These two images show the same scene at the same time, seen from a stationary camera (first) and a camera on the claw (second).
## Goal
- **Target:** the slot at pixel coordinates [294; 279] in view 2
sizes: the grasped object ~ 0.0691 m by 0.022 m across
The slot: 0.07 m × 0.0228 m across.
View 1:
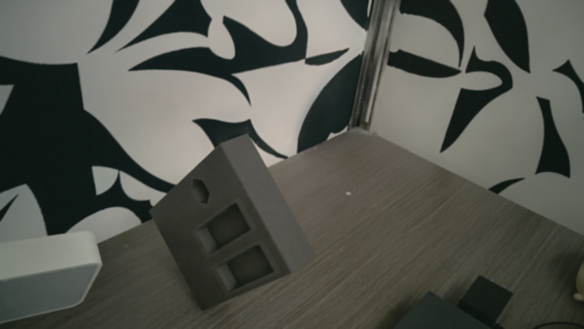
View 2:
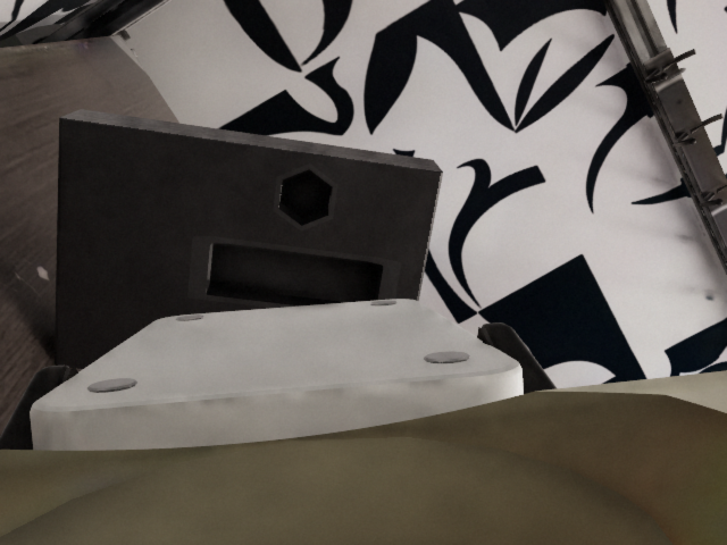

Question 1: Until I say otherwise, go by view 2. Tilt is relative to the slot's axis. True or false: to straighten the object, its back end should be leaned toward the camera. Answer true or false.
false

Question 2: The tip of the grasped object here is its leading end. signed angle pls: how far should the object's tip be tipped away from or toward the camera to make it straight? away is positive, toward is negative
-16°

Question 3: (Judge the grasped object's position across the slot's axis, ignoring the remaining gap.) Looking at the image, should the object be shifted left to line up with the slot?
Yes

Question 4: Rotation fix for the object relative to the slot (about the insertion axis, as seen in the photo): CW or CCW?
CW

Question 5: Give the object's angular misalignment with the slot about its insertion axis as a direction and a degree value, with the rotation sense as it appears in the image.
anticlockwise 11 deg

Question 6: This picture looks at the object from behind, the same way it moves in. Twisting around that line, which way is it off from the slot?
Counterclockwise.

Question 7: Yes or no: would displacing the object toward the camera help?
No

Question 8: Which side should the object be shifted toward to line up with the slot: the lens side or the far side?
the far side
